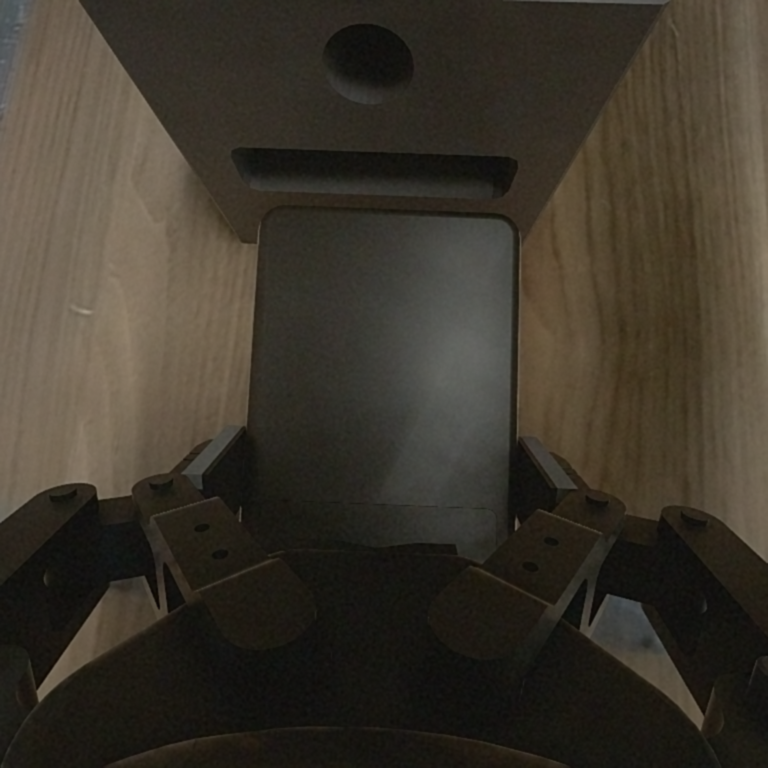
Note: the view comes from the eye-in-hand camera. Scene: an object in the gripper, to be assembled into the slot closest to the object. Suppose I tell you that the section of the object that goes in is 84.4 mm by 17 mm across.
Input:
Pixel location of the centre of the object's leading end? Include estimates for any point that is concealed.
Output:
[390, 215]

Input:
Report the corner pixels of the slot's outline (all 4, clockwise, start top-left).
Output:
[225, 146], [523, 157], [504, 199], [247, 190]

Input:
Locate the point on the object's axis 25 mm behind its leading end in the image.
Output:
[387, 289]

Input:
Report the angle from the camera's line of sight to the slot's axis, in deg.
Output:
55

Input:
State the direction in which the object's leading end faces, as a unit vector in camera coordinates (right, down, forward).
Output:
[0.04, -1.00, 0.08]

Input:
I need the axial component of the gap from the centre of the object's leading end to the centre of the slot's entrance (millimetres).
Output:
10.0

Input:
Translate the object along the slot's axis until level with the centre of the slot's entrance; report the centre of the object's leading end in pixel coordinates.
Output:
[392, 188]

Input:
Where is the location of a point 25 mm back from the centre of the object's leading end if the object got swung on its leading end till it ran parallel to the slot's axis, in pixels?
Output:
[386, 286]

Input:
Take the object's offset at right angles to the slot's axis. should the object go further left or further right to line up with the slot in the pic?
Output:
further left

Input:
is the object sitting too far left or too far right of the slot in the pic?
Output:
too far right

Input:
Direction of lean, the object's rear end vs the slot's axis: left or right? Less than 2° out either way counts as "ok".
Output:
ok

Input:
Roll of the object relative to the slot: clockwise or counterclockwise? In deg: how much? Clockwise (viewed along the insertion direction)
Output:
1° clockwise

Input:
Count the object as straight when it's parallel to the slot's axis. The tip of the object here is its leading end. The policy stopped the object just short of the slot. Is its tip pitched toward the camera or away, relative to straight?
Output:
Its tip is pitched toward the camera.

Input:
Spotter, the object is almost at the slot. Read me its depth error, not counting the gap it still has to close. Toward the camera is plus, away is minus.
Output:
-6.5 mm

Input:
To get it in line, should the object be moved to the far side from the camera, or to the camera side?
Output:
To the camera side, 6.5 mm.
